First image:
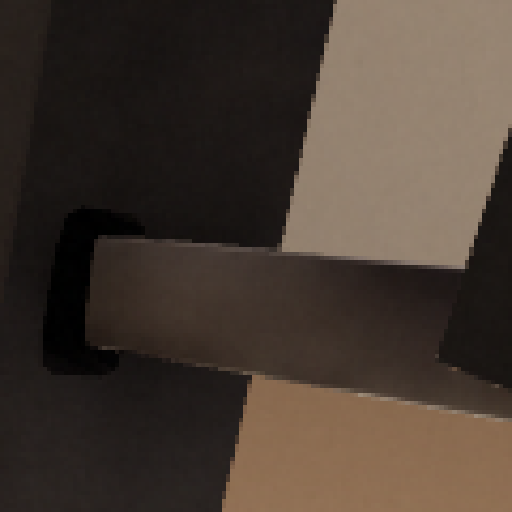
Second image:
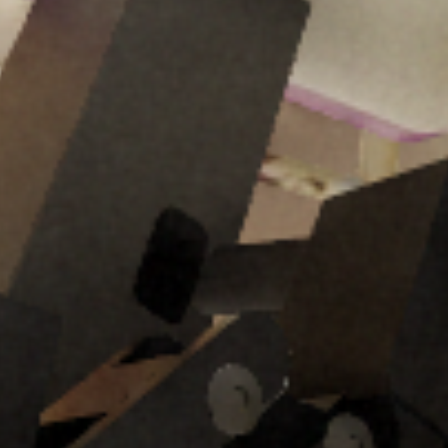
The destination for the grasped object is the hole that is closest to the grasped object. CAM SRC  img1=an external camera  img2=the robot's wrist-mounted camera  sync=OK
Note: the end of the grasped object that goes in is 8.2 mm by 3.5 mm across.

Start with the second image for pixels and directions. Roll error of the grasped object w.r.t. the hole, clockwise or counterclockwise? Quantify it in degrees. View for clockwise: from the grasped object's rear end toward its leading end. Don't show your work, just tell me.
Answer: clockwise, 2°
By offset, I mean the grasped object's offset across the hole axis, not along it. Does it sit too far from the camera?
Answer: Yes.
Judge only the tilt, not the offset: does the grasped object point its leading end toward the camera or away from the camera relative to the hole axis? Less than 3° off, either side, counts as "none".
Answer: away
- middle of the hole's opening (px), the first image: (93, 294)
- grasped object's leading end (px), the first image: (101, 291)
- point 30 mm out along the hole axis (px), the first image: (363, 408)
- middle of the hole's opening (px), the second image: (172, 263)
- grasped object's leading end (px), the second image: (209, 279)
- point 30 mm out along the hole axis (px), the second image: (337, 229)
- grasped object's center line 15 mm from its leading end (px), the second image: (275, 279)
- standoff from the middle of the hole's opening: 4.7 mm
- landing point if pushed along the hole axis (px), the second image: (187, 284)
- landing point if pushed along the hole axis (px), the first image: (65, 276)
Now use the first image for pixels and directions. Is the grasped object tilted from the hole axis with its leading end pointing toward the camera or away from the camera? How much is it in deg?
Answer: toward, 3°
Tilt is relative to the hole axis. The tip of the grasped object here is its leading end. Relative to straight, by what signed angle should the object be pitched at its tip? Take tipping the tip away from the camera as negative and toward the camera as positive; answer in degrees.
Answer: -3°
